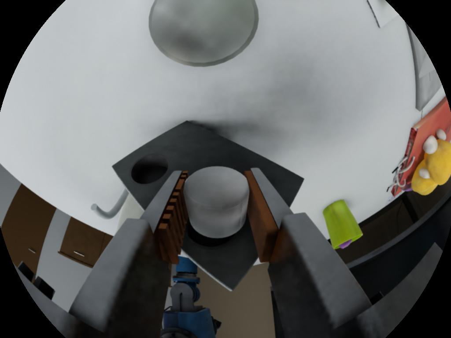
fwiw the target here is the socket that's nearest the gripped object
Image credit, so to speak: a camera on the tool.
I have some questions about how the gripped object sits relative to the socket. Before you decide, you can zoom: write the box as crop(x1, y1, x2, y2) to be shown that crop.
crop(160, 120, 300, 260)
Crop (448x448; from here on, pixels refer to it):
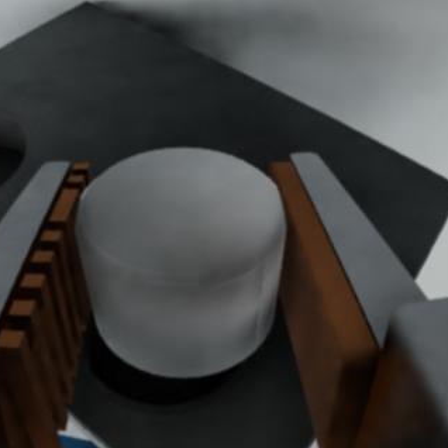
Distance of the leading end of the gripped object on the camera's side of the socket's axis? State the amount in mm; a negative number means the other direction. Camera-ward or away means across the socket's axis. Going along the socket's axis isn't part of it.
-0.1
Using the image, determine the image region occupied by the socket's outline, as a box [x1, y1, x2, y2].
[76, 249, 251, 404]
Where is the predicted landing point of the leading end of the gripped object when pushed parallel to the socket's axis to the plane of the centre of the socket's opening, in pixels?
(184, 319)
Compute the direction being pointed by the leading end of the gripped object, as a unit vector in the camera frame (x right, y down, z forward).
[-0.01, 0.83, 0.55]
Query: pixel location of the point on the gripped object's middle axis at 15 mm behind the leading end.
(180, 223)
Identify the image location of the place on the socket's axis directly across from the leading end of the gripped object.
(161, 303)
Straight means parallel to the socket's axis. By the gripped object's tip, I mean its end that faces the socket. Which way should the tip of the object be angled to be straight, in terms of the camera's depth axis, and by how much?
Away from the camera, 13°
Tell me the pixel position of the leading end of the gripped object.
(184, 301)
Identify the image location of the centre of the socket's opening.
(163, 321)
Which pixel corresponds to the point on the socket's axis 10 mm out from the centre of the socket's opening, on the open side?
(160, 290)
